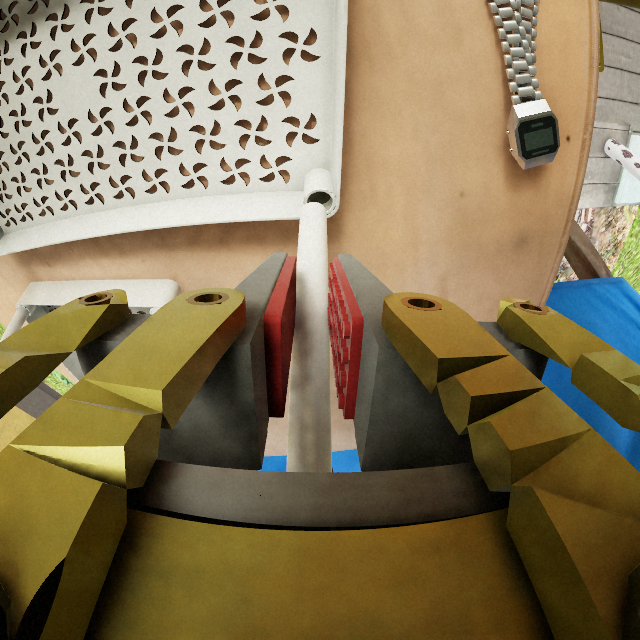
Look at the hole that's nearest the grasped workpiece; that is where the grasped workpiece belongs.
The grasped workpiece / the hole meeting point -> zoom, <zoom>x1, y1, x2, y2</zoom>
<zoom>270, 170, 370, 270</zoom>
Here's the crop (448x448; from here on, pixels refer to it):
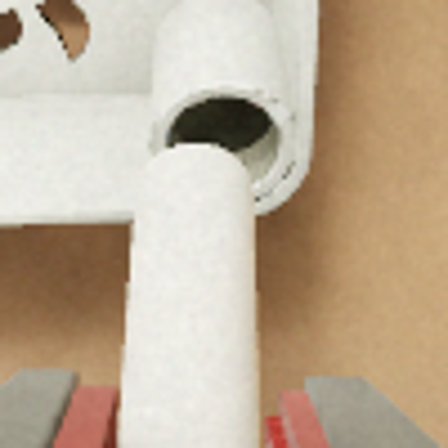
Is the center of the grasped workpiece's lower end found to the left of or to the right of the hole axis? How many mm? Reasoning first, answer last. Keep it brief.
Leading end at (194, 189), hole at (223, 147)
Gap along the axis ≈ 8.5 mm
Pushed straight in, it lands at (194, 149)
Its miss has a component of 29.7 px left
Scale that way ≈ 9.15 px/mm
Offset = 29.7 / 9.15 = 3.2 mm
=> 3.2 mm left
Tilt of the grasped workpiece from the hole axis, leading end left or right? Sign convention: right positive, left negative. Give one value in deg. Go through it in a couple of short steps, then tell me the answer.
Leading end at (194, 189)
20 mm back along its center line: (192, 309)
If it were straight, that would be at (196, 301)
The difference has a component of 4.9 px left
At about 10.59 px/mm, that's 4.9 / 10.59 = 0.5 mm
Its rear end leans asin(0.5 / 20) = 1° that way, so its leading end points right
=> 1
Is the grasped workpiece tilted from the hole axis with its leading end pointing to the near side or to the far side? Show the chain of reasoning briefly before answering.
Leading end at (194, 189)
20 mm back along its center line: (192, 309)
If it were straight, that would be at (196, 301)
The difference has a component of 8.6 px to the far side
At about 8.41 px/mm, that's 8.6 / 8.41 = 1.0 mm
Its rear end leans asin(1.0 / 20) = 3° that way, so its leading end points to the near side
=> near side
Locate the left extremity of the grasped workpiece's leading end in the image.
(136, 191)
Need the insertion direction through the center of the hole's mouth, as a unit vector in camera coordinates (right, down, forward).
[-0.02, -0.78, 0.63]
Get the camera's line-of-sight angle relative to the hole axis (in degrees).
30
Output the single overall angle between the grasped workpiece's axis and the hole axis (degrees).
3
